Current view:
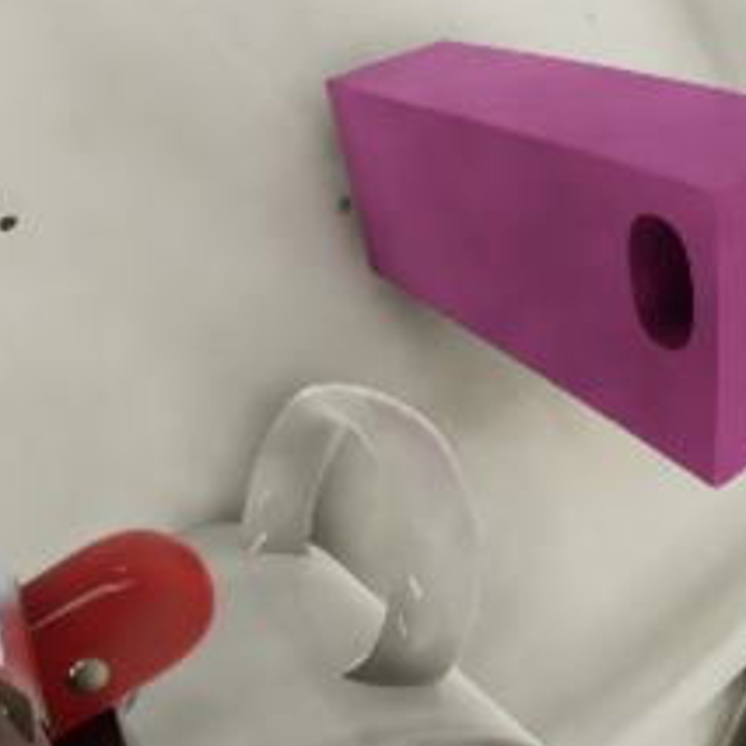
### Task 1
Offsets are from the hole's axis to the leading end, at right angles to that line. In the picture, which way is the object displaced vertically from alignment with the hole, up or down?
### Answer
Down
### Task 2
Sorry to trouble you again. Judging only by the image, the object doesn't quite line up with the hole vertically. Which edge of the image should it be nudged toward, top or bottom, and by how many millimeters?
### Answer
Top, 4.6 mm
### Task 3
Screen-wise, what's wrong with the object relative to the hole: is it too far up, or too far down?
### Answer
It's too far down on the screen.
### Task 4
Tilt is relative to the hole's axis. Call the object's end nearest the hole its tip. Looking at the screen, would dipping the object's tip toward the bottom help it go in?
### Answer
Yes
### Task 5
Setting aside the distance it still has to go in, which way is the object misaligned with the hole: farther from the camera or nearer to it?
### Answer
Farther
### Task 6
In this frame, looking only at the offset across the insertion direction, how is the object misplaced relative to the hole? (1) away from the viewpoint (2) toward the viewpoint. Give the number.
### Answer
1
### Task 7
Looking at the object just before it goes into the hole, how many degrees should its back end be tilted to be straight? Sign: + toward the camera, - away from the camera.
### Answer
+3°
